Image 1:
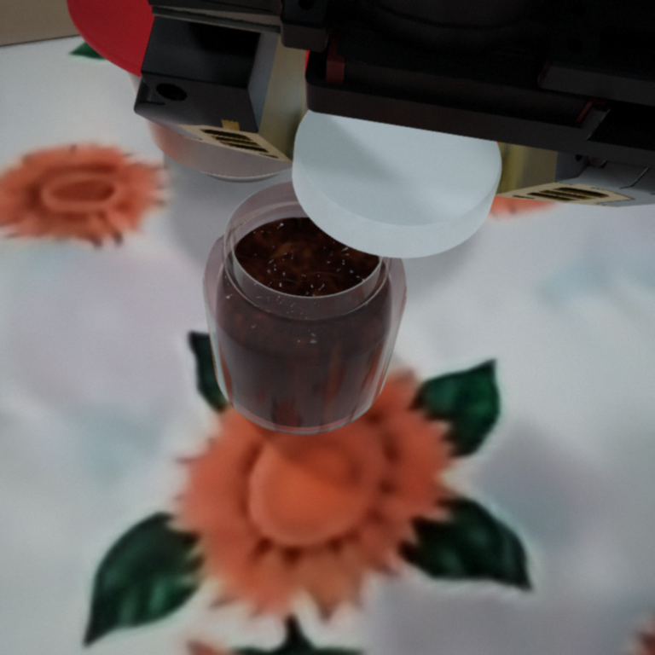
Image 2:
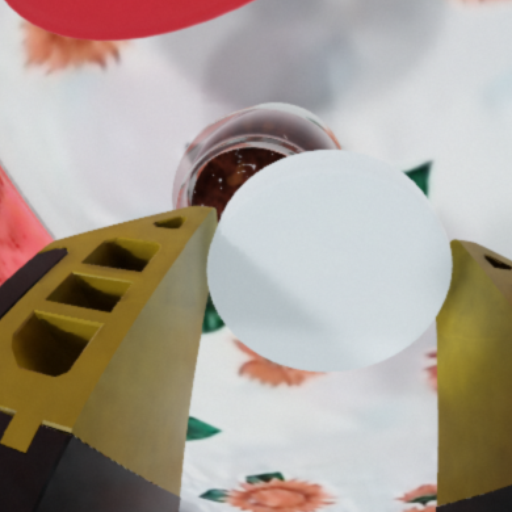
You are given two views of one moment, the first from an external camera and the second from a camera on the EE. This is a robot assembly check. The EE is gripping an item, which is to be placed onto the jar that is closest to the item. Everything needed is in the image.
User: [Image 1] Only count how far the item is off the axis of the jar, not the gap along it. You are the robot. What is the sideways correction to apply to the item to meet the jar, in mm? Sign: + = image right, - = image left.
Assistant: -22.7 mm
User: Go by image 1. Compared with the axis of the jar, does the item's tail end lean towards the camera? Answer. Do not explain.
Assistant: Yes
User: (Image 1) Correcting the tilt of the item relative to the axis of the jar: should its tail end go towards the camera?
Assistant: No
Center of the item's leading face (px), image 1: [393, 176]
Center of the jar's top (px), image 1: [308, 235]
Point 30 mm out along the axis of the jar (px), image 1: [312, 159]
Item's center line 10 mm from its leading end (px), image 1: [398, 151]
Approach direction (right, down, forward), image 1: [-0.06, 0.60, 0.80]
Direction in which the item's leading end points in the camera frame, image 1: [-0.07, 0.52, 0.85]
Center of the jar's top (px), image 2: [252, 223]
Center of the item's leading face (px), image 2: [329, 262]
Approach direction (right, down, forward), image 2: [-0.07, -0.43, 0.90]
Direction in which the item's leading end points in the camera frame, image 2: [-0.08, -0.52, 0.85]
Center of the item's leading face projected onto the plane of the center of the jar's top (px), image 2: [326, 224]
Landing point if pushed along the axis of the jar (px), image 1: [382, 239]
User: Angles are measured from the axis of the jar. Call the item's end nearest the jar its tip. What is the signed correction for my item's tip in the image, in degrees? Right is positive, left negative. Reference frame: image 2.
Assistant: 2°
